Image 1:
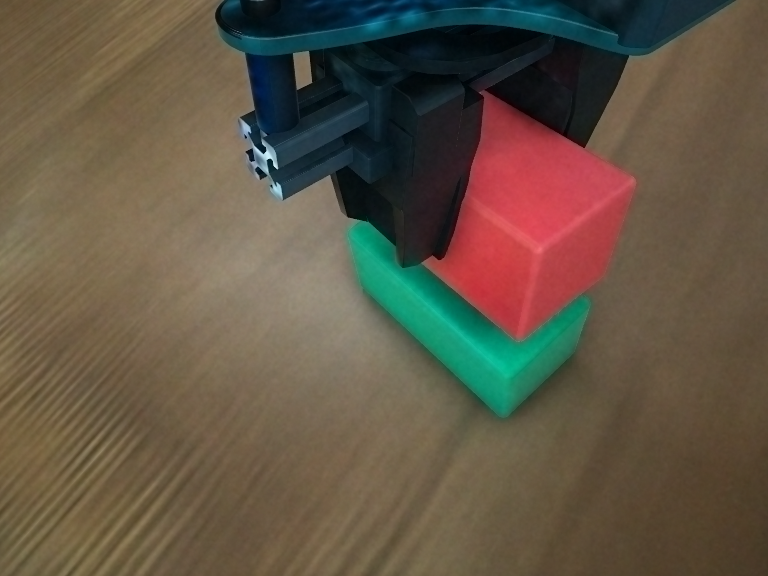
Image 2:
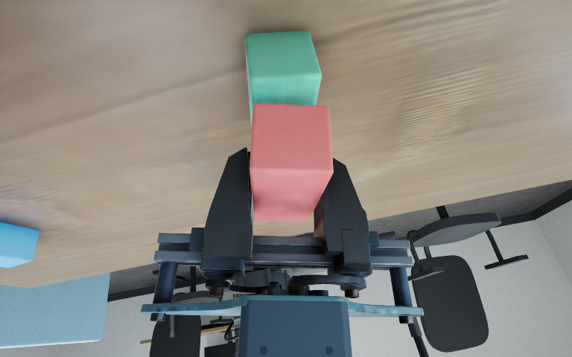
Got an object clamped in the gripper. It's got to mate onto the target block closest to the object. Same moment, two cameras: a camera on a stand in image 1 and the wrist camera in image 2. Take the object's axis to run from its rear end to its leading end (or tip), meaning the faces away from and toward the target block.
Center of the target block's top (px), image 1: (462, 263)
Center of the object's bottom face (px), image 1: (465, 235)
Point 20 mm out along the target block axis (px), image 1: (461, 216)
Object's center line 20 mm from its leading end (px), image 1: (471, 172)
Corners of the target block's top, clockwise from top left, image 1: (343, 230), (423, 168), (595, 299), (509, 380)
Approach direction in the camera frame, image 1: [0.10, 0.51, 0.85]
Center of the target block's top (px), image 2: (283, 124)
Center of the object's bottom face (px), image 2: (285, 144)
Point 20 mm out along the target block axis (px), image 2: (290, 158)
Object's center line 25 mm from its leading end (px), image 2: (285, 192)
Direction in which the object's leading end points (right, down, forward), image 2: [0.00, -0.91, 0.41]
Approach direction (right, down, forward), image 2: [-0.15, -0.88, 0.46]
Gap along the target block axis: 12 mm
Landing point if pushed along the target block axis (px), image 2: (282, 124)
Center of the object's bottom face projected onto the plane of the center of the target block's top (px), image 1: (465, 262)
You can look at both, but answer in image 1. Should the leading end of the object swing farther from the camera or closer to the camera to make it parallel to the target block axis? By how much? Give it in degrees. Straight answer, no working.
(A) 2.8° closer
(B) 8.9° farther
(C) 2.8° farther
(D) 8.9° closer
B
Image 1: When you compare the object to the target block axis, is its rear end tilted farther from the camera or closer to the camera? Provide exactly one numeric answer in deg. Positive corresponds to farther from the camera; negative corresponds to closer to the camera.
8.9
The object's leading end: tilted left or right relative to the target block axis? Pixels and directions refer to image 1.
Left
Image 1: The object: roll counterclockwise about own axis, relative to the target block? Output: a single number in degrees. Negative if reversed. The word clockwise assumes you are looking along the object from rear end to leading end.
-0.8
